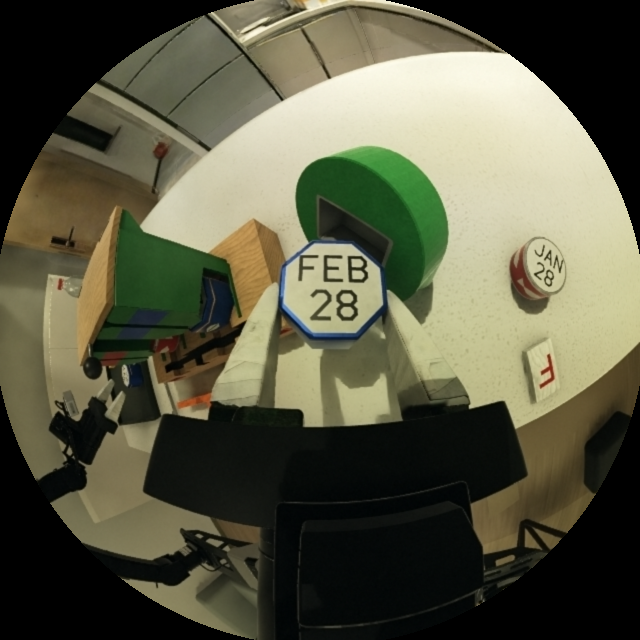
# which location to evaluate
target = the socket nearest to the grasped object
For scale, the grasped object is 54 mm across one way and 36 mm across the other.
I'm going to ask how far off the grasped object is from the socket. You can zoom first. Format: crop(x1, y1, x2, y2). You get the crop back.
crop(240, 130, 500, 390)
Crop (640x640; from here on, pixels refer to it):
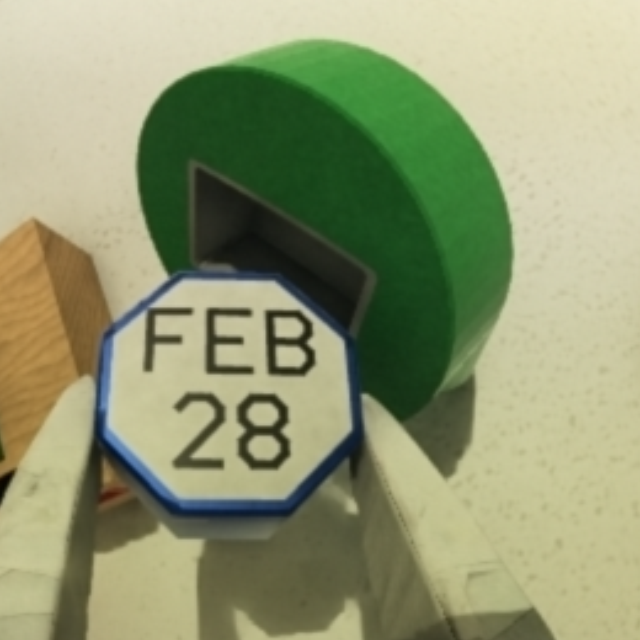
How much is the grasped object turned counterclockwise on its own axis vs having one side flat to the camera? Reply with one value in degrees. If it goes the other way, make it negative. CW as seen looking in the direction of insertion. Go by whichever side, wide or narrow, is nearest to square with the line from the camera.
13
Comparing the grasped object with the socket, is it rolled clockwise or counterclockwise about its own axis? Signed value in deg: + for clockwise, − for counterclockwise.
7
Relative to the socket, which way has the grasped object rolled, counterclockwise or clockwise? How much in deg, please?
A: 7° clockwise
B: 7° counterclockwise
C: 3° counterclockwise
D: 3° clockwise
A
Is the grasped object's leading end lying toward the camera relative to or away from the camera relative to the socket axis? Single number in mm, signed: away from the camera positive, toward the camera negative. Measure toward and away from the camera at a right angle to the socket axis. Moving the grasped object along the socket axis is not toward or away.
-6.9
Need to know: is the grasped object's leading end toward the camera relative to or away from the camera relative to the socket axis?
Toward
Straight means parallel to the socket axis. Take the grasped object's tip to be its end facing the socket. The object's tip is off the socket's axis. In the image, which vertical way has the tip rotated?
Up
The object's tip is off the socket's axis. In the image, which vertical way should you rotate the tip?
Down
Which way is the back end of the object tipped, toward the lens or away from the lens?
Away from the lens
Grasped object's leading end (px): (303, 340)
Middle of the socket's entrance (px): (267, 266)
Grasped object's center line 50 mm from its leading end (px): (152, 480)
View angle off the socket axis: 54°
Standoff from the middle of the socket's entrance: 10.3 mm
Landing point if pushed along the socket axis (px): (328, 319)
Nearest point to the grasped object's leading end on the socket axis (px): (240, 284)
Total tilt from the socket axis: 7°
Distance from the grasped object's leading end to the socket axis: 21.6 mm
